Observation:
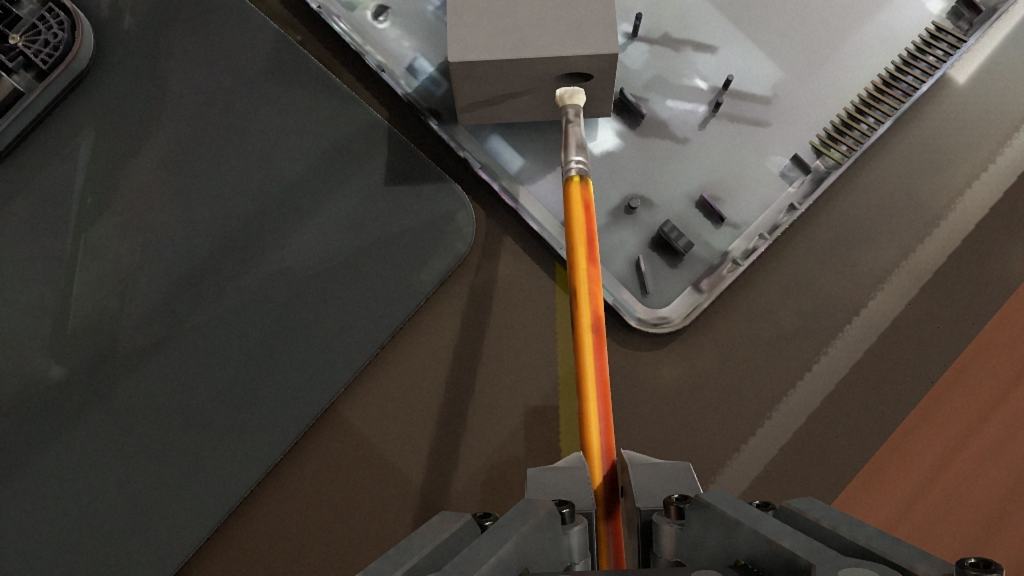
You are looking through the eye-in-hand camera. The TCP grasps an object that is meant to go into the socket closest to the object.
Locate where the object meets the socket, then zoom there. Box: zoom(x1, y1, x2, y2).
zoom(500, 30, 660, 190)
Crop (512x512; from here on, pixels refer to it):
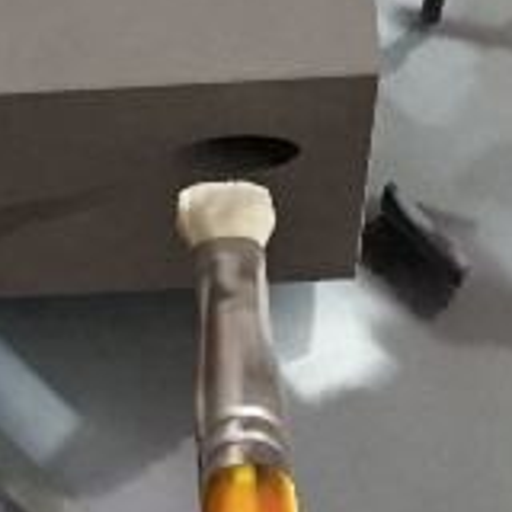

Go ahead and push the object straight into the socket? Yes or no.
No. Swing the object's tail end 18° away from the camera, pivoting on its leading end. Shift the object 2 mm right and 2 mm away from the camera. Then slide it straight in.

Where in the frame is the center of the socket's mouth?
(236, 154)

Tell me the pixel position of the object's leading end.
(223, 184)

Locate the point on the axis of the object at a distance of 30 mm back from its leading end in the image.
(239, 389)

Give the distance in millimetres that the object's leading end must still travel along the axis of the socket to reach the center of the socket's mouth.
5 mm

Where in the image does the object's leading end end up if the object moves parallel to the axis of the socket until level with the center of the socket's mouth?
(220, 145)

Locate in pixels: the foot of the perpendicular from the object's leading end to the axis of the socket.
(238, 192)
